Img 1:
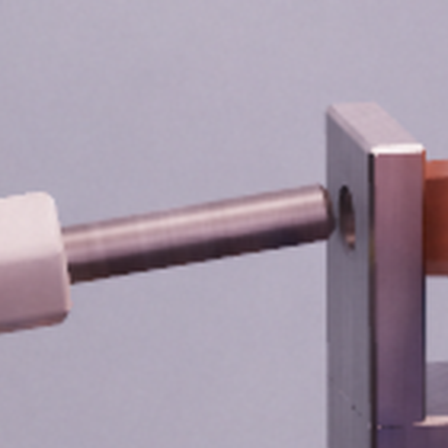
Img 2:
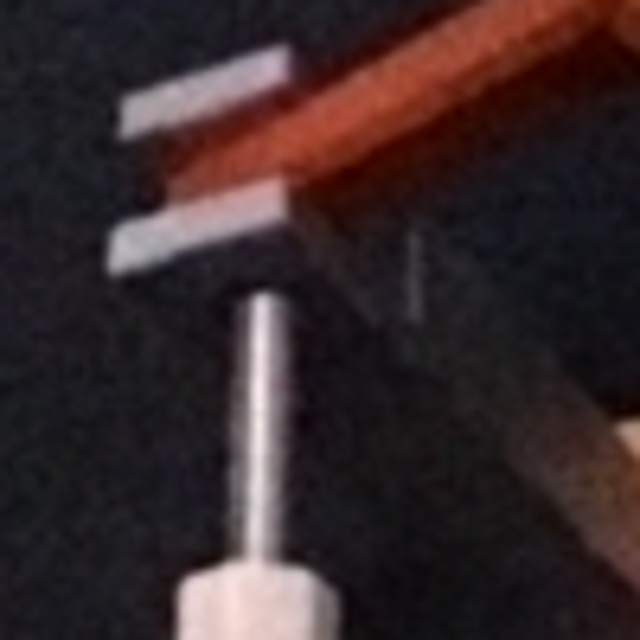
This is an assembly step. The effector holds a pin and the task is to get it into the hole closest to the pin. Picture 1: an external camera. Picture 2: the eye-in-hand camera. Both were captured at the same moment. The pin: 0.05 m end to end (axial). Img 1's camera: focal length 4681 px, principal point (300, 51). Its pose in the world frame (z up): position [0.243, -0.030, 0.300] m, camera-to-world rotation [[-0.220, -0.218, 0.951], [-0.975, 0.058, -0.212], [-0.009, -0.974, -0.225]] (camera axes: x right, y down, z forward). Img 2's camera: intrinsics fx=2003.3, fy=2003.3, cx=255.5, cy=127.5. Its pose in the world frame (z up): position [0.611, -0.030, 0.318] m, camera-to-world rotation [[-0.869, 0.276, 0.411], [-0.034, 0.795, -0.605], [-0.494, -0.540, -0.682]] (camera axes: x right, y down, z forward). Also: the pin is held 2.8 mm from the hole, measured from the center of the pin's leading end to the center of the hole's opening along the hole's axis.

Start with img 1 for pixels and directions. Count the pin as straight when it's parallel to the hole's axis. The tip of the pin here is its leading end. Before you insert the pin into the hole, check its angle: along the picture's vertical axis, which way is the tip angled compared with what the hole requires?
Up
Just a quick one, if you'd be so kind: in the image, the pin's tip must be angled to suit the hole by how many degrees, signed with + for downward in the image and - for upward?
+6°
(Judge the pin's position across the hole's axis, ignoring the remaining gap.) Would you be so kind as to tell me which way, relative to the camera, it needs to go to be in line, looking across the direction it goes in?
Away from the camera
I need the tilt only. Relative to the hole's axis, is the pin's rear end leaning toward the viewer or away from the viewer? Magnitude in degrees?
away, 5°
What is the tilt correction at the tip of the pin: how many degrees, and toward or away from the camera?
5° away from the camera
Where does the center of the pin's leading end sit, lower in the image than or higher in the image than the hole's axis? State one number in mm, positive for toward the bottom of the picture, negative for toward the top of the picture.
-1.2
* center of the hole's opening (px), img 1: (348, 220)
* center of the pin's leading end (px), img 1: (331, 210)
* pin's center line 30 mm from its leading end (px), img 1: (42, 259)
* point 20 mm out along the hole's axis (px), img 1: (158, 233)
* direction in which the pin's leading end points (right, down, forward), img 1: [0.98, -0.16, 0.12]
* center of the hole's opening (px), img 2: (244, 298)
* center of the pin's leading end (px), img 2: (267, 301)
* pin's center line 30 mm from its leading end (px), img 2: (259, 606)
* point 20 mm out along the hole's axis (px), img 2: (236, 480)
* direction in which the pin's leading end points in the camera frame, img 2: [0.03, -0.87, 0.49]
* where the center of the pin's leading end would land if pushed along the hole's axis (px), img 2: (268, 277)
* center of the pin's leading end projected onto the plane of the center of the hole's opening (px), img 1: (357, 208)
